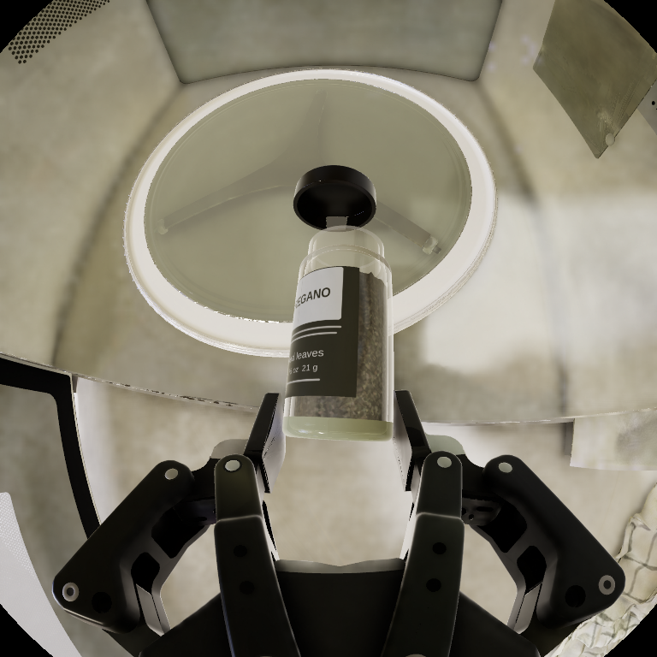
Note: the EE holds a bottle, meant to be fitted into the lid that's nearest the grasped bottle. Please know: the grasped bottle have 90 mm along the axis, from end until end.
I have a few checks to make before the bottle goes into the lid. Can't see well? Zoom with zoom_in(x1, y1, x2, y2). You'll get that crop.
zoom_in(140, 100, 550, 510)
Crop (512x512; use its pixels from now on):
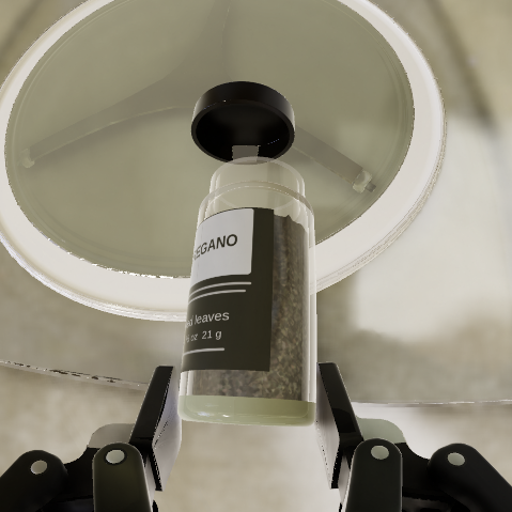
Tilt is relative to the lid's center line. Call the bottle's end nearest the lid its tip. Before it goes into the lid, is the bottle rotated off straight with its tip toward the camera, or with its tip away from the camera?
It's rotated with its tip away from the camera.
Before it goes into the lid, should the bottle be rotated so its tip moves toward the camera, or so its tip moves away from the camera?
It should be rotated so its tip moves toward the camera.
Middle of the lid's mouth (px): (242, 135)
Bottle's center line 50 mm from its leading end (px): (252, 306)
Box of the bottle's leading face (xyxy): [210, 156, 303, 212]
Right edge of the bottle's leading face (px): (303, 190)
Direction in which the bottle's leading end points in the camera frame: [0.06, -0.93, 0.36]
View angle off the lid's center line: 50.1 deg
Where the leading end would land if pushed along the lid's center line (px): (259, 139)
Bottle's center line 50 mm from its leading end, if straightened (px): (251, 309)
